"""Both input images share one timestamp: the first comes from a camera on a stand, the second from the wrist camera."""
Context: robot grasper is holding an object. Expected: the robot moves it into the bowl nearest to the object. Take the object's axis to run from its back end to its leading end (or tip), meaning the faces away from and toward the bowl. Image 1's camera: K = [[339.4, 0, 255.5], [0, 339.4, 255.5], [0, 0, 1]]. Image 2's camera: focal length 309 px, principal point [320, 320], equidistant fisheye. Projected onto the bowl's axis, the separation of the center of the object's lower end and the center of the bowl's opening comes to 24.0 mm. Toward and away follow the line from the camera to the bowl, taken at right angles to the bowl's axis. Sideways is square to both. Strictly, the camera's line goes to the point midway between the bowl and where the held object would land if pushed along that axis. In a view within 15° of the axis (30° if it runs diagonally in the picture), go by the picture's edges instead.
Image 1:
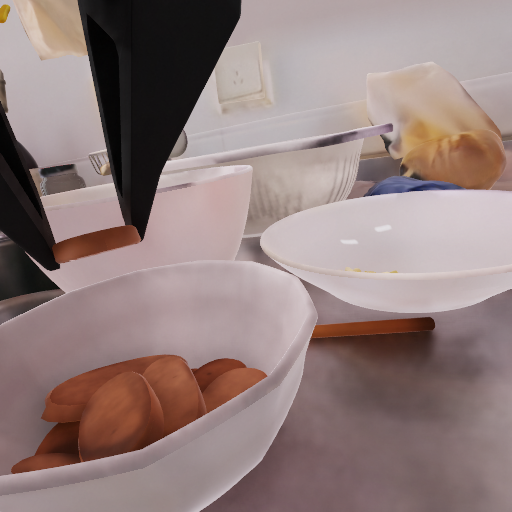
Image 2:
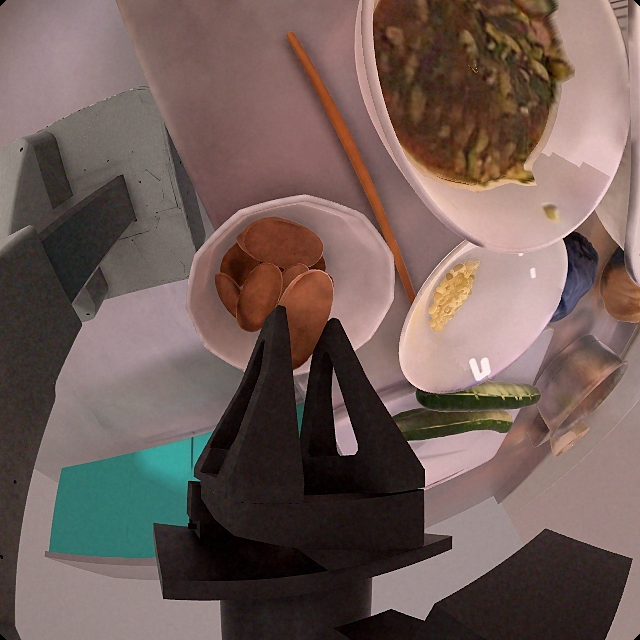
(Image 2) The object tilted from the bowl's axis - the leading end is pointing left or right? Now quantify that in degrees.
Left, 7 degrees
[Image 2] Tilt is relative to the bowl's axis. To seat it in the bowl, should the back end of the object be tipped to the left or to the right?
left
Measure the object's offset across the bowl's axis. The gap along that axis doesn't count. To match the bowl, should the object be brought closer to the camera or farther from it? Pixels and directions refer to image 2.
Farther
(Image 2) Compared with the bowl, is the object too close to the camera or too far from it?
Too close
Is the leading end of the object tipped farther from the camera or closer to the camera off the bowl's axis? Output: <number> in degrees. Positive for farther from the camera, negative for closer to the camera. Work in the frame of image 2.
10
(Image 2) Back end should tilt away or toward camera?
away
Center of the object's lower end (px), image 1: [99, 253]
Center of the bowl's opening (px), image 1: [138, 319]
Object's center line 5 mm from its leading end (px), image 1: [94, 238]
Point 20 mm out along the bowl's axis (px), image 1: [122, 263]
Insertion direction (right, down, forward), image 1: [0.15, 0.94, 0.30]
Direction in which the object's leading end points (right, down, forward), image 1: [0.25, 0.96, 0.12]
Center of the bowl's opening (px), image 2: [295, 303]
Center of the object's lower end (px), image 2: [297, 323]
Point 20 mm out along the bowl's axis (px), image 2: [302, 327]
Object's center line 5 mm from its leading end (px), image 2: [299, 328]
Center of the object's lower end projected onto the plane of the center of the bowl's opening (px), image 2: [289, 294]
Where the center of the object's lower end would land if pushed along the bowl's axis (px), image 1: [119, 320]
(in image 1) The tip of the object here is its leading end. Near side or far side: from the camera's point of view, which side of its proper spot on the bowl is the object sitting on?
Far side
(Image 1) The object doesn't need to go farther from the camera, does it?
No, it doesn't.
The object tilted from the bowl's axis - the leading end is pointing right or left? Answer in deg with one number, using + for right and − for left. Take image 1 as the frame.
1
